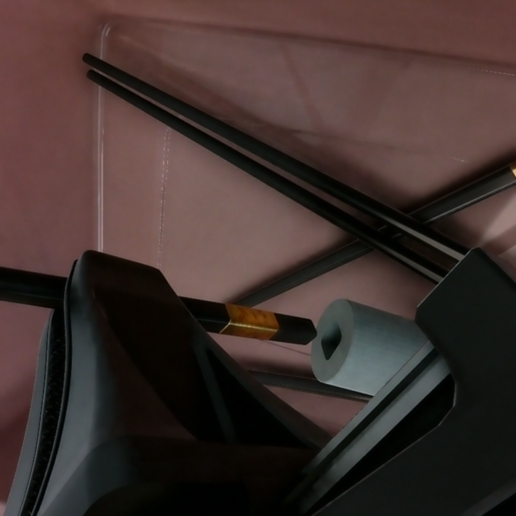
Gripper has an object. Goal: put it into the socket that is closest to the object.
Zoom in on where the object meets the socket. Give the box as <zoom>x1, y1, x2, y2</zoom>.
<zoom>210, 240, 350, 380</zoom>
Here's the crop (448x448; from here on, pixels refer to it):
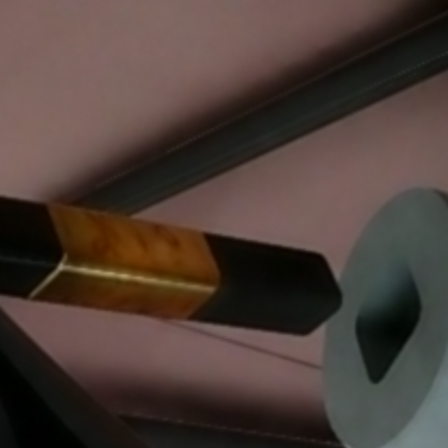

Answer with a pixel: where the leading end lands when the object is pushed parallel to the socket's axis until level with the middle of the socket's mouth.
(400, 319)

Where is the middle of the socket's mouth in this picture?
(387, 317)

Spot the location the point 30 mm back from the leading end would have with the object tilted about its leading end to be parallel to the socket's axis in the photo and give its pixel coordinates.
(37, 216)

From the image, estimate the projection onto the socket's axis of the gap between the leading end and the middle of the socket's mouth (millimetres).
10.0 mm

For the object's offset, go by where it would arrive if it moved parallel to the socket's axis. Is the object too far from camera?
No

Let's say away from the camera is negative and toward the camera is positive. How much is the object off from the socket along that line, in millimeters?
+3.1 mm

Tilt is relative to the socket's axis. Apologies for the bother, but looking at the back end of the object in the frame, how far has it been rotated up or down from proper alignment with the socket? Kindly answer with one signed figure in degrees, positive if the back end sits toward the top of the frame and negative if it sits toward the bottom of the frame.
-5°

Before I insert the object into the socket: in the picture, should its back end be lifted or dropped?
Lifted

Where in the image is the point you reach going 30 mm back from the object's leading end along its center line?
(93, 260)

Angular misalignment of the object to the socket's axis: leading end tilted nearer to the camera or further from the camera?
Further

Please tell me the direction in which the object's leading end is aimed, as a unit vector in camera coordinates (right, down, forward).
[0.72, 0.19, 0.67]

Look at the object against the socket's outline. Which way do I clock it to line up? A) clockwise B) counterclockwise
B
